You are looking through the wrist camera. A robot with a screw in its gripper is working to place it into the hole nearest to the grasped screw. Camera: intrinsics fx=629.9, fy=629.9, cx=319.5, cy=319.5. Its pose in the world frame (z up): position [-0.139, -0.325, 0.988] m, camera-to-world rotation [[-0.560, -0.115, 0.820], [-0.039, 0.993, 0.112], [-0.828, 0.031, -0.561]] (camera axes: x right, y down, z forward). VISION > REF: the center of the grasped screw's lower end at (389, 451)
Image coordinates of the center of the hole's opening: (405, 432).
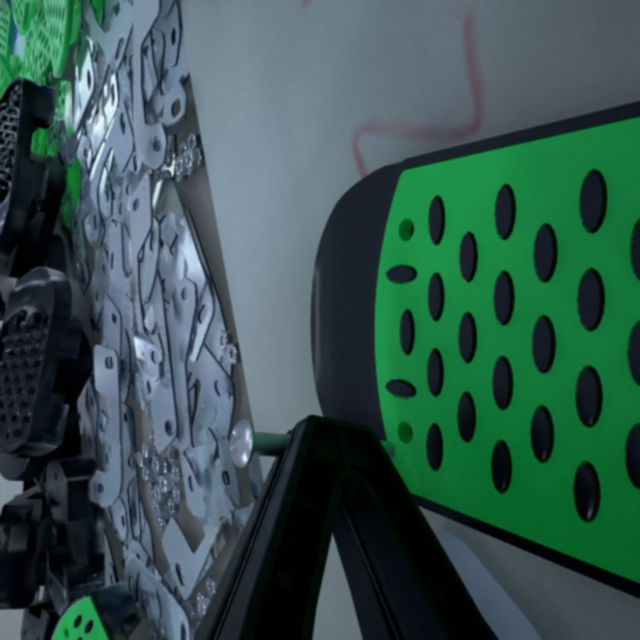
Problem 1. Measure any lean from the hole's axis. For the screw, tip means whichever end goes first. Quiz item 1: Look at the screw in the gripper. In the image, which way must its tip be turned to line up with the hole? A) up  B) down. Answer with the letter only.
A
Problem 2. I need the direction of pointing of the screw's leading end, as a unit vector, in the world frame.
[-0.12, 0.16, -0.98]
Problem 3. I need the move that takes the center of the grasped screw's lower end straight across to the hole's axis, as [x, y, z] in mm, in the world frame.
[0.9, -2.9, 0.0]
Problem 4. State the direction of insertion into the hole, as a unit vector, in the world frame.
[0.00, 0.00, -1.00]
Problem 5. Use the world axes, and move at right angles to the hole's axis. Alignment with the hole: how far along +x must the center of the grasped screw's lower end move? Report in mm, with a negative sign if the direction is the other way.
0.9
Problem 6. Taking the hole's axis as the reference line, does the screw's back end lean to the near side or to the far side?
Far side
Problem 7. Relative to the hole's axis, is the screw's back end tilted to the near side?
No
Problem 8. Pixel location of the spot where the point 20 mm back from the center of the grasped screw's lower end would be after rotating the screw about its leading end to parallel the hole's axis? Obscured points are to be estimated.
(298, 469)
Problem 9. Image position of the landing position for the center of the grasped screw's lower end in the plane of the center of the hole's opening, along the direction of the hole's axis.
(407, 448)
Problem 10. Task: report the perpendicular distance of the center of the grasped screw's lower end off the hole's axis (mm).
3.0 mm
